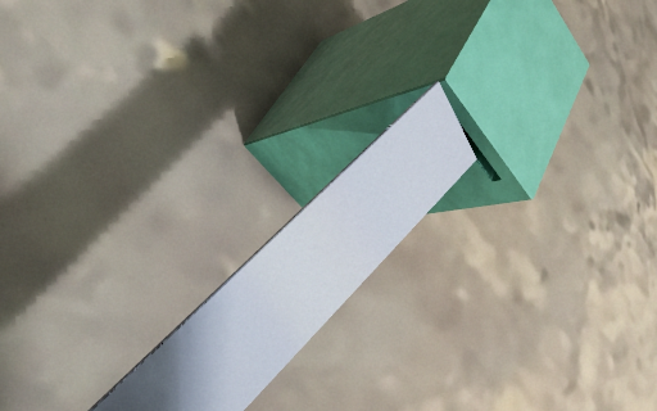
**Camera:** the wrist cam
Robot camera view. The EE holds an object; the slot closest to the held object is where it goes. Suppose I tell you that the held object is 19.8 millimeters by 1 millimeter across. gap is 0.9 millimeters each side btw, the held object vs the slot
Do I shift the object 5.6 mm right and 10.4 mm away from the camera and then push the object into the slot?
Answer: Not yet. Tilt the object's tail end 13° right, pivoting on its leading end. Turn it 4° counterclockwise, as seen from its tail end. Then make that move, and guide it straight in.
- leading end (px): (456, 121)
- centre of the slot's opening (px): (472, 147)
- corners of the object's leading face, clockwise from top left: (435, 82), (439, 81), (476, 158), (473, 158)
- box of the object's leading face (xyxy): [435, 81, 476, 158]
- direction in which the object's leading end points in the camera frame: [0.65, -0.63, 0.43]
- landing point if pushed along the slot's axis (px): (463, 108)
